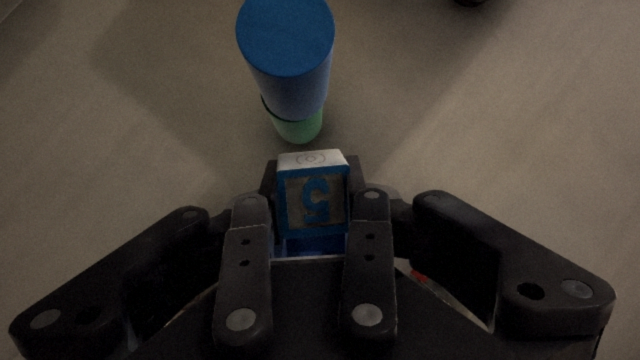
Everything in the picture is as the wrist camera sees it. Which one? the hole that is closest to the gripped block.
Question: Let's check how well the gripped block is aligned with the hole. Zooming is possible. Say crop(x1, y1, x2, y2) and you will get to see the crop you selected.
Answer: crop(230, 110, 430, 310)
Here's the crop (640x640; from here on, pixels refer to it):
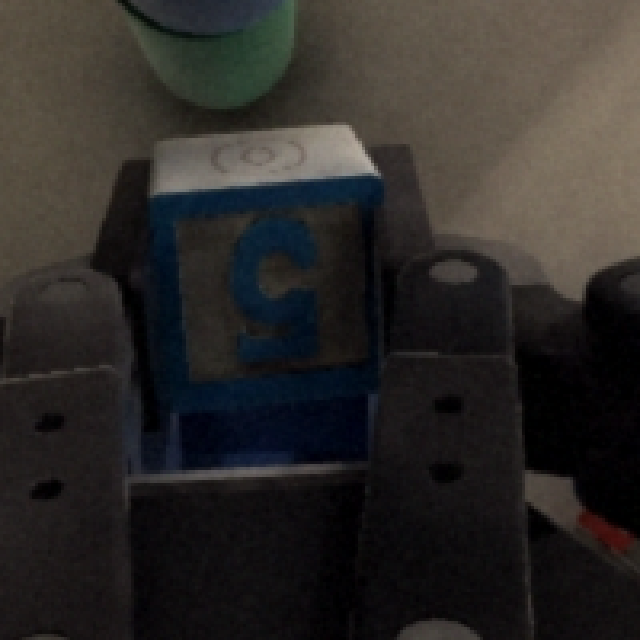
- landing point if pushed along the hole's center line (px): (276, 441)

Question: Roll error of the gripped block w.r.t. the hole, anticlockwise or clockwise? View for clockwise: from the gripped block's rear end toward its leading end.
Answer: anticlockwise

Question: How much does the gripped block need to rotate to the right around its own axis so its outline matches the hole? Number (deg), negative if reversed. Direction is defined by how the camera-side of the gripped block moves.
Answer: -4
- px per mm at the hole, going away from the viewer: 4.3
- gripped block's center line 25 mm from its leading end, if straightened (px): (269, 203)
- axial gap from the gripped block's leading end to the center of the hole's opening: 0.0149 m

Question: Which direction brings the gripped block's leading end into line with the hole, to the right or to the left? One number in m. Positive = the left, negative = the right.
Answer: +0.0003
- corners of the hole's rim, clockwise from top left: (175, 368), (369, 363), (387, 501), (161, 507)
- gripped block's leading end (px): (273, 359)
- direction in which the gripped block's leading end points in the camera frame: [0.07, 0.95, 0.30]

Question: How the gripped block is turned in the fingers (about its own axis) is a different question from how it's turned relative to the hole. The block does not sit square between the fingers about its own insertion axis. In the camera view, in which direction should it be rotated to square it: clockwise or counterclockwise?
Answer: Clockwise

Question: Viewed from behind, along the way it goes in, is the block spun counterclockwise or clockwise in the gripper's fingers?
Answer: counterclockwise

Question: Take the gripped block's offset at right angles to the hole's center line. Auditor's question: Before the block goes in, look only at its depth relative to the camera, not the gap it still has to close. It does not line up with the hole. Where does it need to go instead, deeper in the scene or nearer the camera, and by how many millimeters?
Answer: Deeper in the scene, 2.6 mm

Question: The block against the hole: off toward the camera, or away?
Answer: toward the camera
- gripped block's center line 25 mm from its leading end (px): (259, 188)

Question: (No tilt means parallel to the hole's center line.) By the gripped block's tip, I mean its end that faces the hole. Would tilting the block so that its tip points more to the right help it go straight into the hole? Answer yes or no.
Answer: no

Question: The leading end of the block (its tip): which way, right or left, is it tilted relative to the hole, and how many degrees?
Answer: Right, 3°

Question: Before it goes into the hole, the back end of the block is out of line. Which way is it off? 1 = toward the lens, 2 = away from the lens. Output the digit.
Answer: 2
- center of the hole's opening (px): (273, 430)
